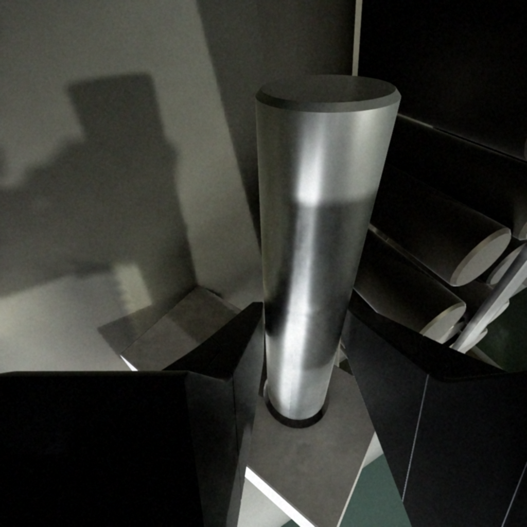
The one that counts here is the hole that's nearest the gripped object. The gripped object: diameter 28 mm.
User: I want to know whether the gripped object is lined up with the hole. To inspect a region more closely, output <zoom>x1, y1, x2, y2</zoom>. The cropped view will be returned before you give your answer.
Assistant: <zoom>150, 200, 420, 470</zoom>
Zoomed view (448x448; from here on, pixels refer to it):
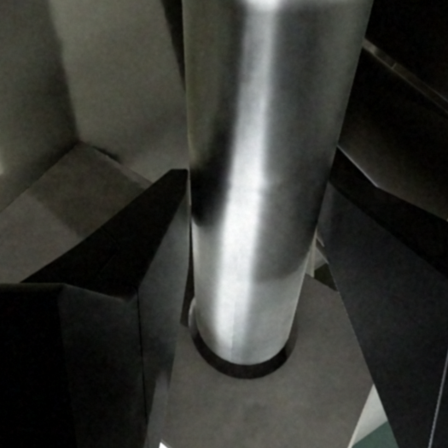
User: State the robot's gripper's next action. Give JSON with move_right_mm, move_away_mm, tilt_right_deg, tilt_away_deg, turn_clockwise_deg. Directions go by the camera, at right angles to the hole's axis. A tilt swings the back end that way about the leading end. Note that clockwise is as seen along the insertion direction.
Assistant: {"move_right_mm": 0.1, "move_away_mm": -0.3, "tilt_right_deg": 0, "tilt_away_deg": -3, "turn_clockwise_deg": 0}
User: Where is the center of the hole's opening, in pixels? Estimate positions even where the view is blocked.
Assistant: (242, 319)
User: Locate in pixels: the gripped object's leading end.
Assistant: (242, 316)
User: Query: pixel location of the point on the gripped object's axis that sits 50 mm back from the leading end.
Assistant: (252, 215)
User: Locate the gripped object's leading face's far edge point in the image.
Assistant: (247, 273)
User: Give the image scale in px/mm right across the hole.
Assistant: 3.4
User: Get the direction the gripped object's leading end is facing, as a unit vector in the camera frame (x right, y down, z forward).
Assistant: [0.03, 0.75, 0.66]
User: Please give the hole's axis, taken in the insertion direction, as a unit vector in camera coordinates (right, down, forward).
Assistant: [0.04, 0.71, 0.70]
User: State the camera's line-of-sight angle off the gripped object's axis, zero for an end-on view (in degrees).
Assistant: 25°
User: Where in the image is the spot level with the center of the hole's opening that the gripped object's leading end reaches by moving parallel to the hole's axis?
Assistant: (242, 318)
